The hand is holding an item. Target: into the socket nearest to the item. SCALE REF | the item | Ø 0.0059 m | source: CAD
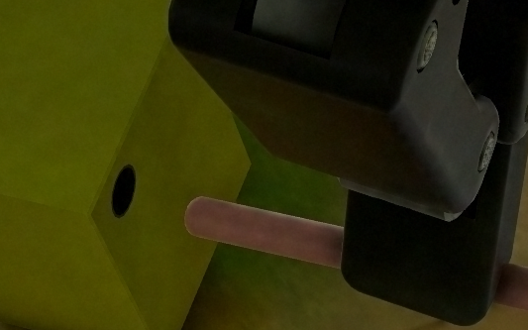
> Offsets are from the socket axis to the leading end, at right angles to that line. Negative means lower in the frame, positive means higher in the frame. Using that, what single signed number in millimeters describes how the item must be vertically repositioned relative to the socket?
+1.1 mm

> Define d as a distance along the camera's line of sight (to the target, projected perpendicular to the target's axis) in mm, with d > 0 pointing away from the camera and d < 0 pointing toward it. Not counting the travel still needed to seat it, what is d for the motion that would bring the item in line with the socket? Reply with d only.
1.6

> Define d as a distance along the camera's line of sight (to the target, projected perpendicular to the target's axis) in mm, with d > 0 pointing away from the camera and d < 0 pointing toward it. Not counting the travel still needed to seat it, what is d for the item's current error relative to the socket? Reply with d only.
-1.6
